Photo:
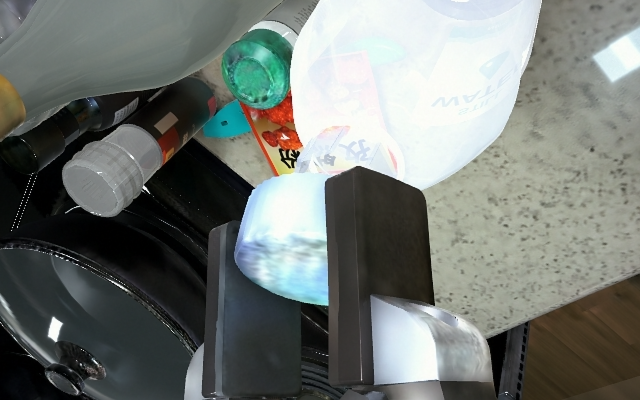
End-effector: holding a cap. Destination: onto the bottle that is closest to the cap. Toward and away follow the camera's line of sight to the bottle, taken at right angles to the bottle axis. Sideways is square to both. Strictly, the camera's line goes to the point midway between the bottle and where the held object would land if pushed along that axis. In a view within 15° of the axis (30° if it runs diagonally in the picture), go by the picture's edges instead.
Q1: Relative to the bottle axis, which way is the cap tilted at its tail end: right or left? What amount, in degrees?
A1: right, 15 degrees
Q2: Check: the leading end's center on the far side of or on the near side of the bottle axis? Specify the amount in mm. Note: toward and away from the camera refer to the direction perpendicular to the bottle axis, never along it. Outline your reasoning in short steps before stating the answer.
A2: Leading end at [322, 216], bottle at [337, 192]
Gap along the axis ≈ 24.8 mm
Pushed straight on, it lands at [357, 154]
Its miss has a component of 42.6 px to the near side
Scale that way ≈ 2.94 px/mm
Offset = 42.6 / 2.94 = 14.5 mm
So: near side, 14.5 mm
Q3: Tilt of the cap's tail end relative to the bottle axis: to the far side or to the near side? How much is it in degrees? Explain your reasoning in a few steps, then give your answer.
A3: If it were straight, the cap would be seen about 46° from end-on
It's seen about 59° from end-on
Its tail end leans 59 - 46 = 13° to the far side, so its leading end points to the near side
So: far side, 13 degrees
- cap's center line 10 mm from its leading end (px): [314, 257]
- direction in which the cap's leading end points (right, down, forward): [0.17, -0.82, 0.54]
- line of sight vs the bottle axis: 43 degrees
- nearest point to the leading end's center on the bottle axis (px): [302, 254]
